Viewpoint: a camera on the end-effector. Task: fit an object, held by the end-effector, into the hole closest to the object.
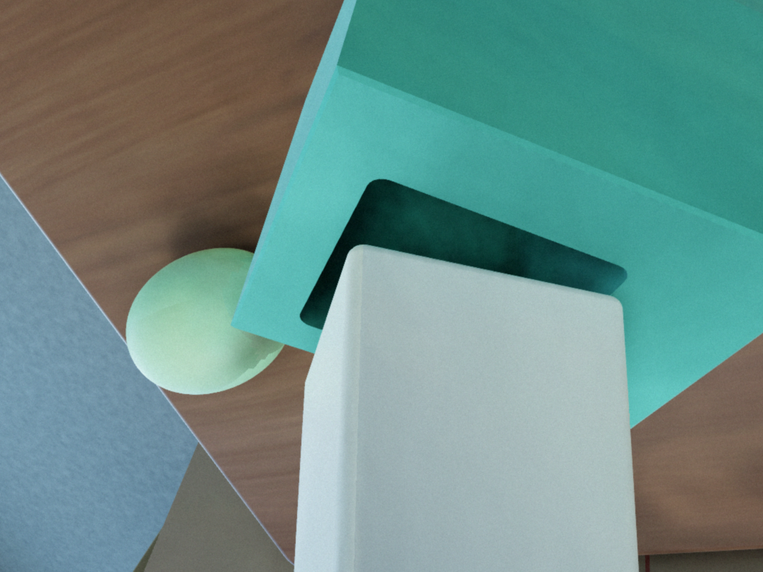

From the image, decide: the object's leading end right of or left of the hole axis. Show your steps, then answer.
Leading end at (451, 341), hole at (451, 298)
Gap along the axis ≈ 6.1 mm
Pushed straight in, it lands at (454, 307)
Its miss has a component of 4.3 px right
Scale that way ≈ 6.86 px/mm
Offset = 4.3 / 6.86 = 0.6 mm
Final answer: Right
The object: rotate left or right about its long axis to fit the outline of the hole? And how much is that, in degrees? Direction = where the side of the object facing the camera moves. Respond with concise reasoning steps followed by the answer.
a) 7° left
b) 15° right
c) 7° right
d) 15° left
Across its leading end, its midline runs from (325, 317) to (571, 364)
Matched to the hole, that would run from (328, 308) to (565, 372)
So it's rolled about 7° left
Final answer: c
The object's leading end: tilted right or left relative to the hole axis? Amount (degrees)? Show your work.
Leading end at (451, 341)
30 mm back along its center line: (450, 554)
If it were straight, that would be at (430, 553)
The difference has a component of 20.9 px right
At about 8.62 px/mm, that's 20.9 / 8.62 = 2.4 mm
Its tail end leans asin(2.4 / 30) = 5° that way, so its leading end points left
Final answer: Left, 5°
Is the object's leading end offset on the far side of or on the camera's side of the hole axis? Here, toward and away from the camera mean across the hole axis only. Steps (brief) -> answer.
Leading end at (451, 341), hole at (451, 298)
Gap along the axis ≈ 6.1 mm
Pushed straight in, it lands at (454, 307)
Its miss has a component of 8.3 px away from the camera
Scale that way ≈ 4.17 px/mm
Offset = 8.3 / 4.17 = 2.0 mm
Final answer: Far side
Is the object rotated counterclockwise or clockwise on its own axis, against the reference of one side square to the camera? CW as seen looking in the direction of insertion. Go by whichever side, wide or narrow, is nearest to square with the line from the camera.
Clockwise
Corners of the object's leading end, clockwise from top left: (351, 236), (627, 294), (527, 421), (304, 381)
